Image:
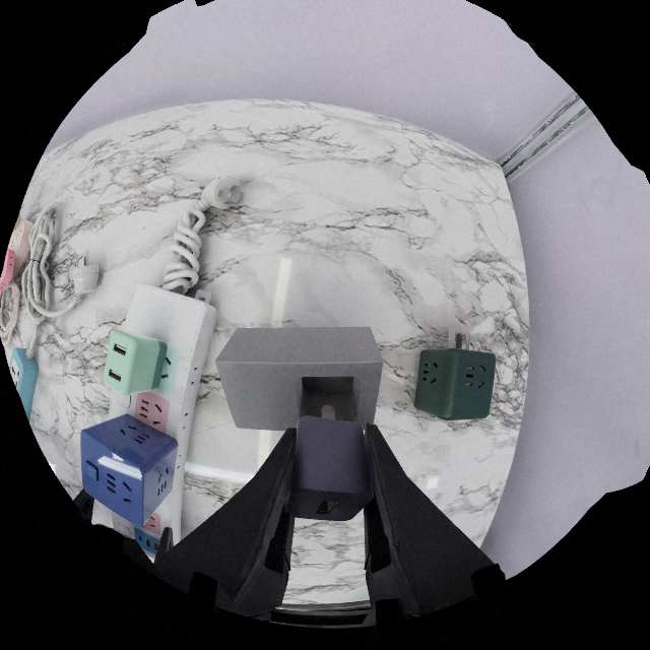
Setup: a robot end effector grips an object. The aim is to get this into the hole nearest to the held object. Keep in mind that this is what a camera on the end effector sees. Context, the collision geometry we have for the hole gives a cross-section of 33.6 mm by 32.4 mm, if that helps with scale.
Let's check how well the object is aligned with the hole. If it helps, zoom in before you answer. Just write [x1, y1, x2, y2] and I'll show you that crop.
[220, 330, 440, 550]
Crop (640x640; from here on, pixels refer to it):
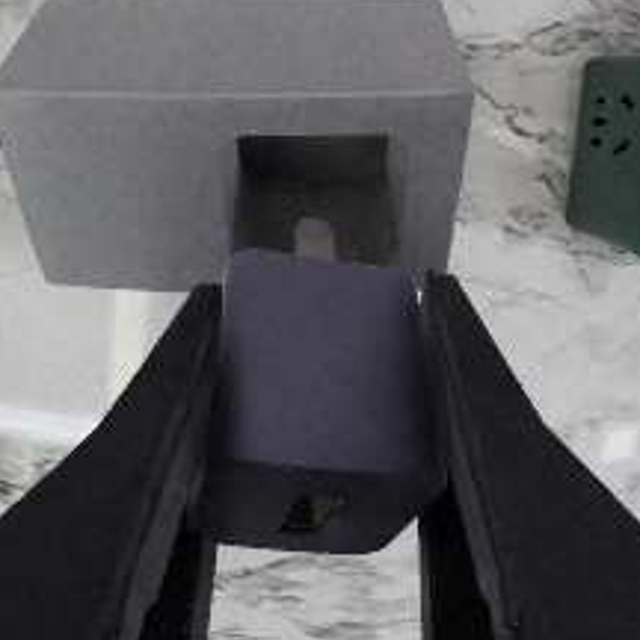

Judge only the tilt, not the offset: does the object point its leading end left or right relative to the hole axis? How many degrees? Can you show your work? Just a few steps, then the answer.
Leading end at [304, 247]
30 mm back along its center line: [306, 395]
If it were straight, that would be at [305, 396]
The difference has a component of 0.7 px right
At about 7.25 px/mm, that's 0.7 / 7.25 = 0.1 mm
Its rear end leans asin(0.1 / 30) = 0° that way
So: 0°

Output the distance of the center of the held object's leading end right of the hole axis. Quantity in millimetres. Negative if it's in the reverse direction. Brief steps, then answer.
Leading end at [304, 247], hole at [314, 209]
Gap along the axis ≈ 8.9 mm
Pushed straight in, it lands at [304, 211]
Its miss has a component of 10.3 px left
Scale that way ≈ 5.64 px/mm
Offset = 10.3 / 5.64 = 1.8 mm
So: -1.8

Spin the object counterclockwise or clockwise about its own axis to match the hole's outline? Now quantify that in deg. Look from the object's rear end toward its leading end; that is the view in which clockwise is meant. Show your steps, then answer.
Across its leading end, its midline runs from [289, 244] to [319, 249]
Matched to the hole, that would run from [288, 247] to [320, 247]
So it's rolled about 15° clockwise
So: Counterclockwise, 15°

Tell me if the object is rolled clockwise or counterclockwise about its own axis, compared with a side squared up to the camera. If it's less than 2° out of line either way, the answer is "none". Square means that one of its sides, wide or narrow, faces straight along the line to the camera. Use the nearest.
Clockwise

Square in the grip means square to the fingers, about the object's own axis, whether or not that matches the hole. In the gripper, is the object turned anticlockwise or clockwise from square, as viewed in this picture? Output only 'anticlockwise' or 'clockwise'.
clockwise

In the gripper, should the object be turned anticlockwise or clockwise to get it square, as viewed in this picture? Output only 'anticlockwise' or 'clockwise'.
anticlockwise

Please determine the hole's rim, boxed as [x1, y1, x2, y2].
[216, 133, 412, 271]

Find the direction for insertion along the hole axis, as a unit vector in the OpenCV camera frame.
[-0.01, -0.43, 0.91]

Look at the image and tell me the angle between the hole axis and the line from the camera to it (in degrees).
43°

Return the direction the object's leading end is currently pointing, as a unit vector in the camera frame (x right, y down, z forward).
[-0.01, -0.42, 0.91]
